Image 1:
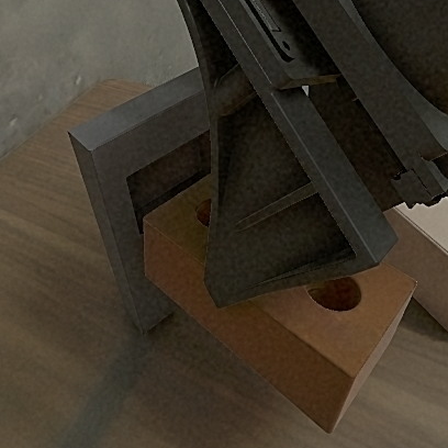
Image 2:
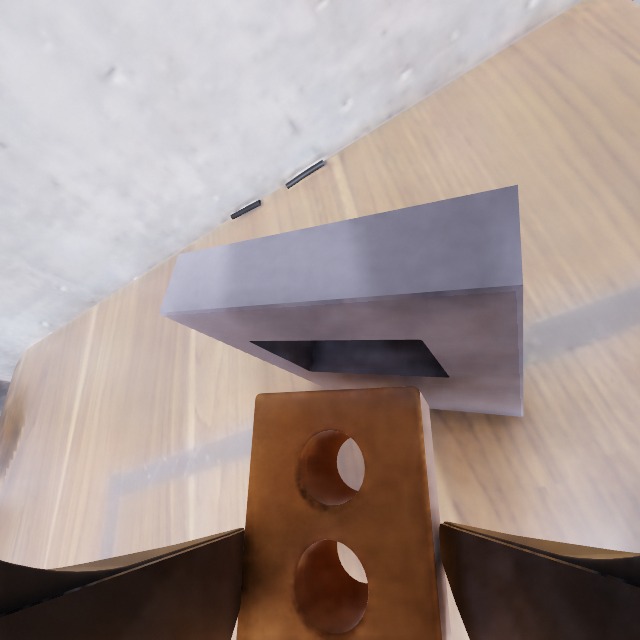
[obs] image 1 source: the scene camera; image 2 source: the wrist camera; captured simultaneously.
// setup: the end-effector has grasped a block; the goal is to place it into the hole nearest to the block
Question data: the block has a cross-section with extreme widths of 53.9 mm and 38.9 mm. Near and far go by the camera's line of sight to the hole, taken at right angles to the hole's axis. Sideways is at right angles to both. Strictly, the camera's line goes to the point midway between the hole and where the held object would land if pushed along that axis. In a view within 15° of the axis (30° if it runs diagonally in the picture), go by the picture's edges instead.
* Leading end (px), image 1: (182, 219)
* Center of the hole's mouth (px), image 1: (177, 180)
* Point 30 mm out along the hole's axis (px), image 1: (217, 211)
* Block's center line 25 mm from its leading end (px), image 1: (220, 246)
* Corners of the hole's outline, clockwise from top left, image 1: (125, 177), (215, 125), (219, 182), (139, 235)
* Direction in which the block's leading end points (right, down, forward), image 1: [-0.71, -0.39, 0.59]
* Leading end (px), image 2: (347, 397)
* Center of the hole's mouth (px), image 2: (351, 359)
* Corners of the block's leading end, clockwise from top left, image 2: (254, 392), (418, 385), (428, 402), (300, 406)
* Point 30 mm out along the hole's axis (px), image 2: (338, 458)
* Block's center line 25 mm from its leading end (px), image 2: (348, 473)
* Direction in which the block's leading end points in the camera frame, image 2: [0.01, -0.94, 0.35]
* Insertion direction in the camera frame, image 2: [0.15, -0.93, 0.34]
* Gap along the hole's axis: 10 mm
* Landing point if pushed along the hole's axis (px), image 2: (350, 370)
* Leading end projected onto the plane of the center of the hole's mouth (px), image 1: (170, 209)
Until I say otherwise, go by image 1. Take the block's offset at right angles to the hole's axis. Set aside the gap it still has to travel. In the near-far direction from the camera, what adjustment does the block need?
Move it nearer the camera.
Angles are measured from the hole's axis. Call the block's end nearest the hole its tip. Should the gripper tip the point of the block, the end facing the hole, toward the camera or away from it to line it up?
Away from it
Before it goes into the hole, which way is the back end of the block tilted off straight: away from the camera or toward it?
The back end is tilted 6° away from the camera.
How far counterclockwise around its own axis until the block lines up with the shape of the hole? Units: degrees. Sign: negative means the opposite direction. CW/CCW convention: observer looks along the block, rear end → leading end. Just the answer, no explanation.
8
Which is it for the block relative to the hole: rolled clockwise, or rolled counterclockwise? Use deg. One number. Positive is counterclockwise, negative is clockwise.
-8
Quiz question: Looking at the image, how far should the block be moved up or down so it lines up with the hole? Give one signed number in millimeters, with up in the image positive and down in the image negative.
+14 mm
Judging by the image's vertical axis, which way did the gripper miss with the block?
Down
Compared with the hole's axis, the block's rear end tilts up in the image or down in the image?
Up
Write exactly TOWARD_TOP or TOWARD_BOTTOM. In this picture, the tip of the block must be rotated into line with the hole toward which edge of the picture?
TOWARD_TOP
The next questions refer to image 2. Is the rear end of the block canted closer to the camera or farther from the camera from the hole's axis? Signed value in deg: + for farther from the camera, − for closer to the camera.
0
